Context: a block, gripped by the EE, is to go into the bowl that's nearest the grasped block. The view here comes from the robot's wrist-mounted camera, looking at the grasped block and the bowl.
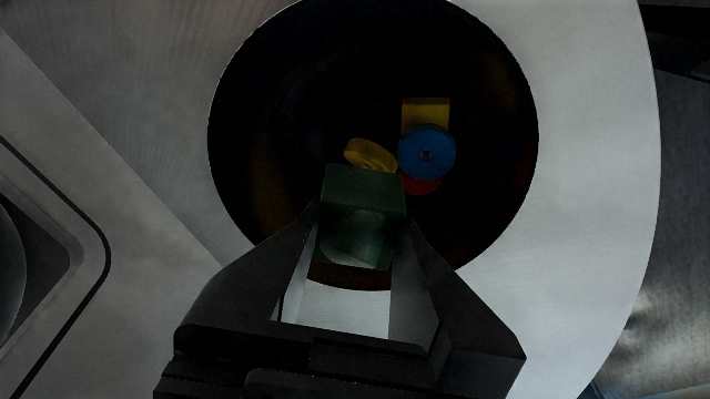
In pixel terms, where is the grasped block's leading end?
(358, 198)
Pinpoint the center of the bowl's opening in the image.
(369, 173)
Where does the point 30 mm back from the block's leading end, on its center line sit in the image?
(356, 238)
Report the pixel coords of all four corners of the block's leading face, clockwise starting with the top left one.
(327, 161), (402, 173), (385, 229), (319, 219)
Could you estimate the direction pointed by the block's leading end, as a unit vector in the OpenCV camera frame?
[0.04, -0.61, 0.79]
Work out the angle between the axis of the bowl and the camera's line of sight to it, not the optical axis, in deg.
26.2°
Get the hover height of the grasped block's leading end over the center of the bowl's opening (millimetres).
10.9 mm
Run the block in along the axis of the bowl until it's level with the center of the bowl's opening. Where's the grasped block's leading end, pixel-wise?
(359, 187)
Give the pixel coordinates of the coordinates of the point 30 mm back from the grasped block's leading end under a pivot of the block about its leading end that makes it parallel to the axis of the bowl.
(356, 231)
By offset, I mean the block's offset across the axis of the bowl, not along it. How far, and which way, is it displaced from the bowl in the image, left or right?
5.1 mm left
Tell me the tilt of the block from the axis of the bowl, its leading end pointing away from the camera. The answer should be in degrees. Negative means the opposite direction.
-7.5
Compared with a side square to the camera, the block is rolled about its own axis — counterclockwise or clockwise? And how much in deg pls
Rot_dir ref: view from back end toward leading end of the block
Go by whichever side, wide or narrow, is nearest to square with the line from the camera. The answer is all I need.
Clockwise, 7.3°
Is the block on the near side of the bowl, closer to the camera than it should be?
No
